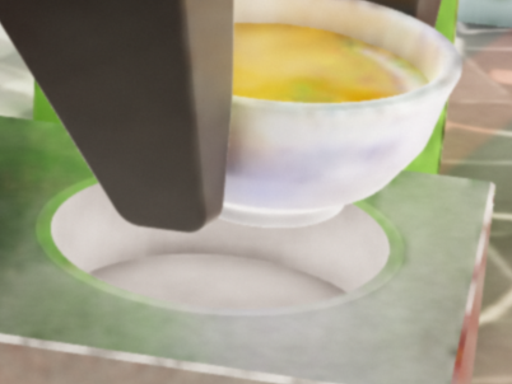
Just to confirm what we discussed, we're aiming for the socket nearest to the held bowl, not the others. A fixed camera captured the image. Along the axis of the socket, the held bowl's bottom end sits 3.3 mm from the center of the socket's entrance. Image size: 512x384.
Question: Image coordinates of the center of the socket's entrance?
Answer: [221, 233]

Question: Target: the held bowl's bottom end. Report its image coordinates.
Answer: [263, 194]

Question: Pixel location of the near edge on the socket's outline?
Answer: [213, 307]

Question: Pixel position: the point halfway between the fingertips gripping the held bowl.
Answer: [279, 159]

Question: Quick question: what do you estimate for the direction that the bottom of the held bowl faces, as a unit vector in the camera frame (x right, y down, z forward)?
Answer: [-0.09, 0.94, 0.34]

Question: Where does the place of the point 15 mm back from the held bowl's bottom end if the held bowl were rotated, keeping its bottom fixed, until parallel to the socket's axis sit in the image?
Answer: [273, 72]

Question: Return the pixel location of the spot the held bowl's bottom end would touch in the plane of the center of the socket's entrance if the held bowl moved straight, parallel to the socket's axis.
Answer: [261, 221]

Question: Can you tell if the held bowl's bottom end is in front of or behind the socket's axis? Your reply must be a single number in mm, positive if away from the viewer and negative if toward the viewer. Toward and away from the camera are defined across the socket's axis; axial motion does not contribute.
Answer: 4.5

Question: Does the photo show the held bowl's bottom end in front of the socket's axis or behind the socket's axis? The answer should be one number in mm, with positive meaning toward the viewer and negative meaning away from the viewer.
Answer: -4.5

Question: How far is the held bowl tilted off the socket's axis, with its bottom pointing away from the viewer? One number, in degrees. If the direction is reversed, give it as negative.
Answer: 0

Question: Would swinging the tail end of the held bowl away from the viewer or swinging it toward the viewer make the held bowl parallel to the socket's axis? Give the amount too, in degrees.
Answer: 0°

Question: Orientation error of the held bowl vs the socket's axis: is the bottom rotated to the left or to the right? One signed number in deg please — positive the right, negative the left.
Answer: -1

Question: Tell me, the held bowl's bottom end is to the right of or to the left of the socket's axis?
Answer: right
